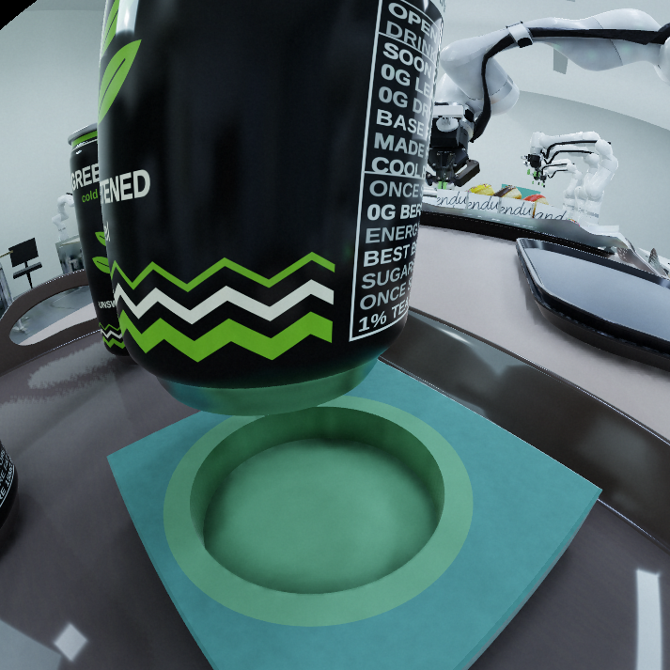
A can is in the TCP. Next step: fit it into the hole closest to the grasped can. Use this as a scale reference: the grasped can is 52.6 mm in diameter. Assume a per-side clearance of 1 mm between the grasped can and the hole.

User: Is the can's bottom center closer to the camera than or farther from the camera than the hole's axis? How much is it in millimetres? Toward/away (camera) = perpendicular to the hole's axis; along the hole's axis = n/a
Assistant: Farther, 11.7 mm
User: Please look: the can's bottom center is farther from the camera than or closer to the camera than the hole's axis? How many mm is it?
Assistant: Farther, 11.7 mm
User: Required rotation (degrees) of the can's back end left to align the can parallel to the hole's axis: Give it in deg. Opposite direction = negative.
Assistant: 2
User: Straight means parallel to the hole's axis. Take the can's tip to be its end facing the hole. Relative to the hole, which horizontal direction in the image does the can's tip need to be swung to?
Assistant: Right
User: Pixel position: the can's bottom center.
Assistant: (266, 354)
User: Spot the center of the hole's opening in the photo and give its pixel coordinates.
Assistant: (315, 479)
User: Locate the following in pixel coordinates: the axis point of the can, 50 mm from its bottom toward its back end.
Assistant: (266, 89)
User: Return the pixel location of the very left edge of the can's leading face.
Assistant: (161, 365)
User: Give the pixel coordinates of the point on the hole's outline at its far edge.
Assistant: (303, 407)
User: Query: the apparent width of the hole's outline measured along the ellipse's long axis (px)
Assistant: 255 px
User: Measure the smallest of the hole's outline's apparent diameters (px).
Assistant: 186 px
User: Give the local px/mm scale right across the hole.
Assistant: 4.7
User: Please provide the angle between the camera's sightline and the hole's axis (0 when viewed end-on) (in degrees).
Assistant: 46°
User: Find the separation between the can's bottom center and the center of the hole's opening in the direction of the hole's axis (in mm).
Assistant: 24.0 mm
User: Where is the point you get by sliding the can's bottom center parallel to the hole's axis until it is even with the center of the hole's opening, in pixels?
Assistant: (278, 448)
